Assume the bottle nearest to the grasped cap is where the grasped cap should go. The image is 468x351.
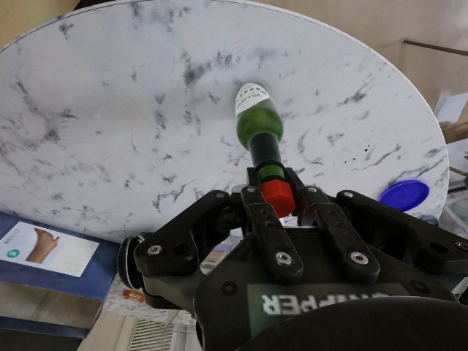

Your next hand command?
Move the grasped cap 2.2 mm closer to the camera. Then slide it straight on.
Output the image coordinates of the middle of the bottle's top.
(272, 185)
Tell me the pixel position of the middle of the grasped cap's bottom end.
(273, 192)
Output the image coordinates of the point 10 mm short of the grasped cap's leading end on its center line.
(276, 203)
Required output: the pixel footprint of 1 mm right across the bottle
1.4
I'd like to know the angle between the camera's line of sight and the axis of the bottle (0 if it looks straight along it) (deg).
43
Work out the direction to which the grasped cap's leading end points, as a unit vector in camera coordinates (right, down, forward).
[-0.01, -0.62, 0.78]
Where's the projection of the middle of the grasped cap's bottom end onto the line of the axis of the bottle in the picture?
(273, 190)
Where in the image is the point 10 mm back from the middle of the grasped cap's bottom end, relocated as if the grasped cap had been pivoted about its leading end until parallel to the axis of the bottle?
(276, 203)
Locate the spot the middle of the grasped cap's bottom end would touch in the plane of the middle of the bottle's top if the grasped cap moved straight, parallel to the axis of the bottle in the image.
(272, 188)
